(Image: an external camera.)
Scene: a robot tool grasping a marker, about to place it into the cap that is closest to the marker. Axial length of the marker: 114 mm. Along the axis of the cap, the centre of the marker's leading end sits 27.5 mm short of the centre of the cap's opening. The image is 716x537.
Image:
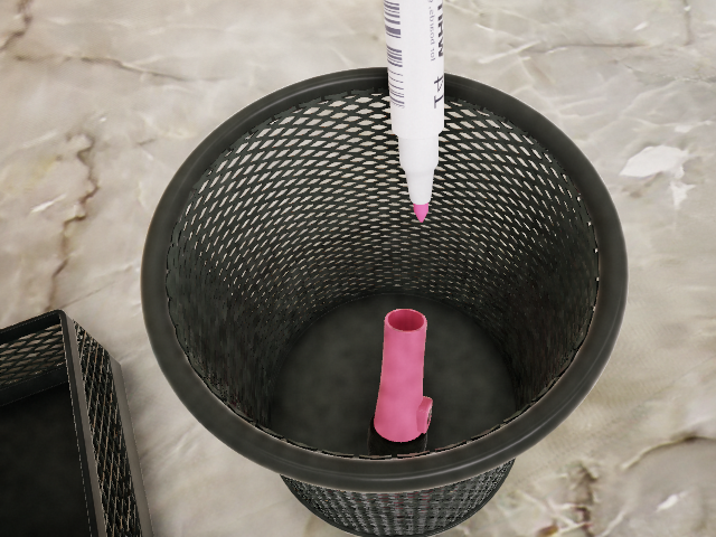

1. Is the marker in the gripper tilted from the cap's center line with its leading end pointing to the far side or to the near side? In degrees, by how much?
Far side, 10.6 degrees
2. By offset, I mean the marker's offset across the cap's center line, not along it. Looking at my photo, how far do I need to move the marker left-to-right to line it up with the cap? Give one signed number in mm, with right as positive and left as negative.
-2 mm
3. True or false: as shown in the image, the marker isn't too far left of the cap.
True
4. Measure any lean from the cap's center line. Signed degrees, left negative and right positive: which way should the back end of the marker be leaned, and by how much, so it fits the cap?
+5.4°
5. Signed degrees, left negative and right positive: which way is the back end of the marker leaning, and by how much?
-5.4°
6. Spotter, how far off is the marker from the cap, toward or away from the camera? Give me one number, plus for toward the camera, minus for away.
-1 mm
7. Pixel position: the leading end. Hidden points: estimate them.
(421, 221)
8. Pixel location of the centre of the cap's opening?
(405, 320)
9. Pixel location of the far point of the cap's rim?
(406, 309)
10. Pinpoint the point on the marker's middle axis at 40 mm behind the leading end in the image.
(414, 52)
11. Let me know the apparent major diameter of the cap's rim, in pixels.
37 px
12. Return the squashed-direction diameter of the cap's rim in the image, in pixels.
21 px
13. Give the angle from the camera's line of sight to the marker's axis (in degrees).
53.7 degrees
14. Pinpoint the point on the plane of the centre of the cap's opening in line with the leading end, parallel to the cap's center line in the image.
(414, 317)
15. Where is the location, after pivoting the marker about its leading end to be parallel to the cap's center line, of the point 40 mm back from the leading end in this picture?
(435, 41)
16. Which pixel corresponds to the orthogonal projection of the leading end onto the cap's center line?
(412, 223)
